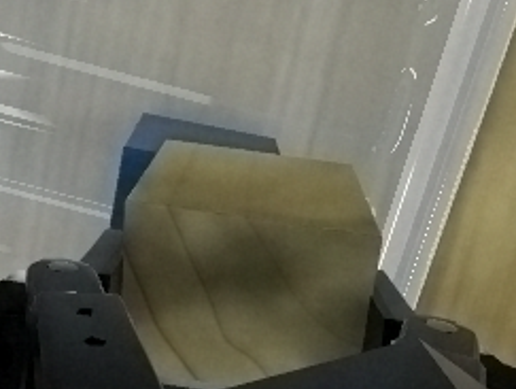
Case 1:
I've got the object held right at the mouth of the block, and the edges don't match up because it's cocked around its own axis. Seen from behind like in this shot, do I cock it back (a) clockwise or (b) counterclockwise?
a

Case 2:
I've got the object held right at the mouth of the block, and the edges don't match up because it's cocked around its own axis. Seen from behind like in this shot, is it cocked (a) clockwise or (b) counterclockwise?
b

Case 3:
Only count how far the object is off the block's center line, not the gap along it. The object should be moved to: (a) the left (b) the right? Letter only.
a

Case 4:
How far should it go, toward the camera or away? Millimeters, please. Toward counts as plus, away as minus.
-11.1 mm

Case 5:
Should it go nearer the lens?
No

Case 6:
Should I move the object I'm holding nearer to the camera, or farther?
I should move it farther.

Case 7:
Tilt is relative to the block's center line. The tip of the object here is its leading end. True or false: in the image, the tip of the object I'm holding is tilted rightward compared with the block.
True
